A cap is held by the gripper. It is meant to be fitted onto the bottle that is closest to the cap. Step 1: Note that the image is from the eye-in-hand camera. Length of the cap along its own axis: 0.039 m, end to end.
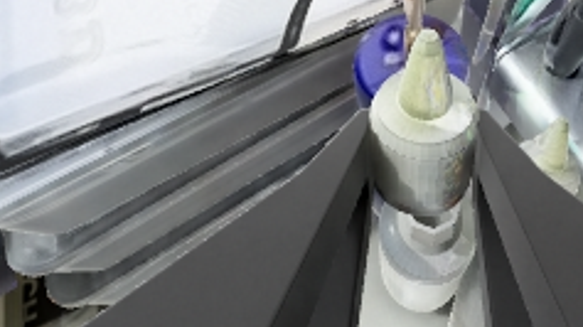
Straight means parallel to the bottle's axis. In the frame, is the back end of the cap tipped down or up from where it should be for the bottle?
up
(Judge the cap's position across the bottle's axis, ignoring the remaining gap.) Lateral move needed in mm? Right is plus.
3.9 mm
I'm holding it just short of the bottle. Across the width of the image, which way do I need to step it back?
To the right.
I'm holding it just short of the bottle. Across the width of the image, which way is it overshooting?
To the left.
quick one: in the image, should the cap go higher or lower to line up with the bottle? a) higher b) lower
a
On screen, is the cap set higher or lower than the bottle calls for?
lower
